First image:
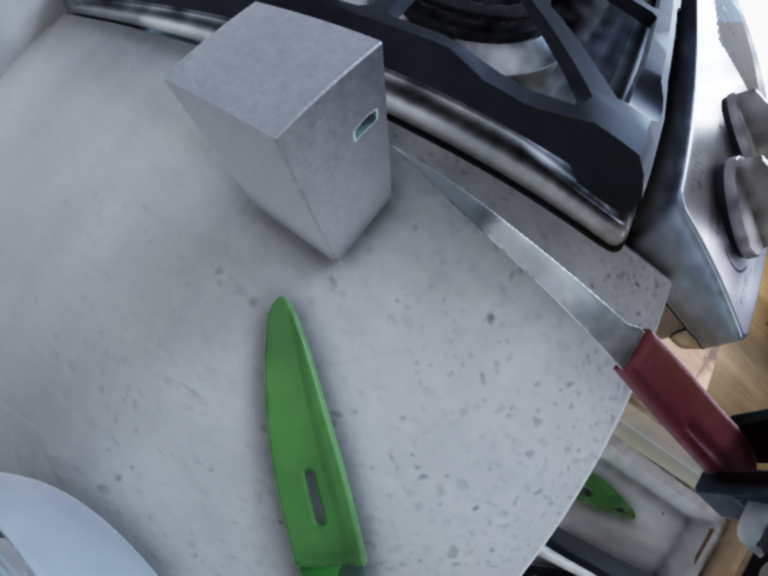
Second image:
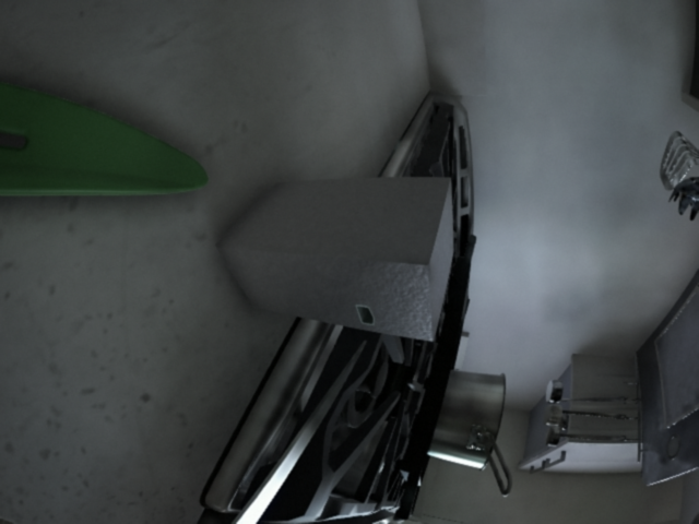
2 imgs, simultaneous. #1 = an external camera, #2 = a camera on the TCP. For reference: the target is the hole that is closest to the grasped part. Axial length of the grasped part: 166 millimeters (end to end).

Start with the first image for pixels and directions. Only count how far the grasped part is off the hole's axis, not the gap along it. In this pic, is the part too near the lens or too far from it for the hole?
Too near
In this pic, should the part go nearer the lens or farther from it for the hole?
Farther
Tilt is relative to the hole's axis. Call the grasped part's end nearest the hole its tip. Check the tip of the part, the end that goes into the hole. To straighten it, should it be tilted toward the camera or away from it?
Away from it
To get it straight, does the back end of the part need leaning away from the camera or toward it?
Toward the camera
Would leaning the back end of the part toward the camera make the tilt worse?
No
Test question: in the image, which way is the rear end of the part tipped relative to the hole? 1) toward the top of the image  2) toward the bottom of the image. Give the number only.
2
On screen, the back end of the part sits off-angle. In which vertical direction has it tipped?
Down
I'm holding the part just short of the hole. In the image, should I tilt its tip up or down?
Down
